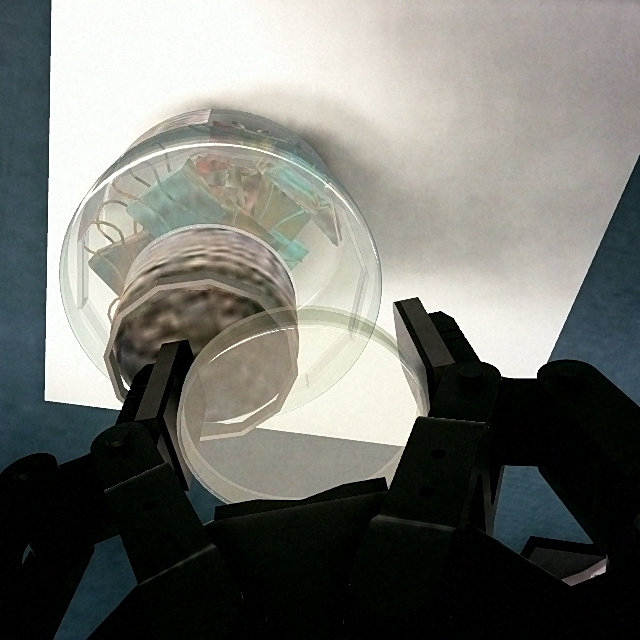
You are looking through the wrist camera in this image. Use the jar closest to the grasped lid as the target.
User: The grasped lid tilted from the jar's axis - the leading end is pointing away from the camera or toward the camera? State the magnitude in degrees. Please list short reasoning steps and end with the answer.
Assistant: Leading end at [302, 411]
10 mm back along its center line: [304, 438]
If it were straight, that would be at [304, 437]
The difference has a component of 0.2 px away from the camera
At about 3.44 px/mm, that's 0.2 / 3.44 = 0.1 mm
Its tail end leans asin(0.1 / 10) = 1° that way, so its leading end points toward the camera
Answer: toward, 1°
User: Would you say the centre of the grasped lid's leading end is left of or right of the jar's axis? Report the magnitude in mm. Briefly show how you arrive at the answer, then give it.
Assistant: Leading end at [302, 411], jar at [202, 365]
Gap along the axis ≈ 22.6 mm
Pushed straight on, it lands at [298, 361]
Its miss has a component of 95.1 px right
Scale that way ≈ 3.68 px/mm
Offset = 95.1 / 3.68 = 25.8 mm
Answer: right, 25.8 mm
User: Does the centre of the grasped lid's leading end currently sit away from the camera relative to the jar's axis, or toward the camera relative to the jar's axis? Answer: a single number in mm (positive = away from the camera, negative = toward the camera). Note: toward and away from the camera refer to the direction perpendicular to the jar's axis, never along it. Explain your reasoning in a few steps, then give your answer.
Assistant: Leading end at [302, 411], jar at [202, 365]
Gap along the axis ≈ 22.6 mm
Pushed straight on, it lands at [298, 361]
Its miss has a component of 7.2 px toward the camera
Scale that way ≈ 3.09 px/mm
Offset = 7.2 / 3.09 = 2.3 mm
Answer: -2.3
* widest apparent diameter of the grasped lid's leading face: 241 px
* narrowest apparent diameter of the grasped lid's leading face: 193 px
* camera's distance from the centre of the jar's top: 17.9 cm
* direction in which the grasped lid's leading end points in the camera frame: [-0.07, -0.49, 0.87]
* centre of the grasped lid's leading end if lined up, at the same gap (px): [194, 416]
